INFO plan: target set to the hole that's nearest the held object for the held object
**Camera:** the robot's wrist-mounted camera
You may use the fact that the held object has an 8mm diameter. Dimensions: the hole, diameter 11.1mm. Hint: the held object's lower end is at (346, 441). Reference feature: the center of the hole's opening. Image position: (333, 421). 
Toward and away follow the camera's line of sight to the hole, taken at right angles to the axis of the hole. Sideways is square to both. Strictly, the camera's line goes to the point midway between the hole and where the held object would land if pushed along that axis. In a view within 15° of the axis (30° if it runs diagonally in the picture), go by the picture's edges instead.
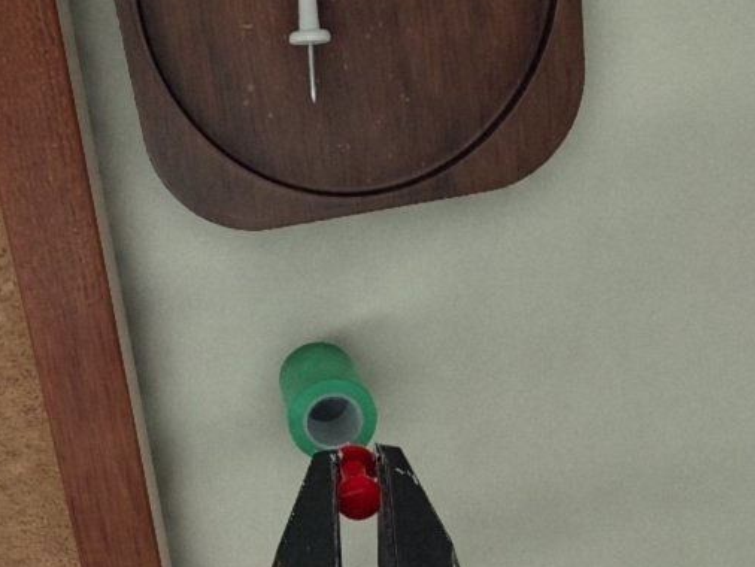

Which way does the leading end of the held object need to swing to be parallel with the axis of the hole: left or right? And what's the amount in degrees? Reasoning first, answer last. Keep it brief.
Leading end at (346, 441)
20 mm back along its center line: (357, 489)
If it were straight, that would be at (366, 492)
The difference has a component of 8.3 px left
At about 6.75 px/mm, that's 8.3 / 6.75 = 1.2 mm
Its tail end leans asin(1.2 / 20) = 3° that way, so its leading end points right
=> 3 degrees left
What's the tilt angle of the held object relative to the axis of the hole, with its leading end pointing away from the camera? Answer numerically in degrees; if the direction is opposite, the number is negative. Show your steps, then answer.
Leading end at (346, 441)
20 mm back along its center line: (357, 489)
If it were straight, that would be at (366, 492)
The difference has a component of 5.8 px towards the camera
At about 6.06 px/mm, that's 5.8 / 6.06 = 1.0 mm
Its tail end leans asin(1.0 / 20) = 3° that way, so its leading end points away from the camera
=> +3
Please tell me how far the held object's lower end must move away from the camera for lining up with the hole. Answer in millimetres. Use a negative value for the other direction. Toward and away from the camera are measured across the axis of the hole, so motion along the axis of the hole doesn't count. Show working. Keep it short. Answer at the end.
Leading end at (346, 441), hole at (333, 421)
Gap along the axis ≈ 29.2 mm
Pushed straight in, it lands at (325, 386)
Its miss has a component of 35.4 px towards the camera
Scale that way ≈ 4.53 px/mm
Offset = 35.4 / 4.53 = 7.8 mm
=> +7.8
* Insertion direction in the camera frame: [-0.10, -0.30, 0.95]
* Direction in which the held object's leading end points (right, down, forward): [-0.03, -0.28, 0.96]
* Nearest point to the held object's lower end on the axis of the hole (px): (355, 481)
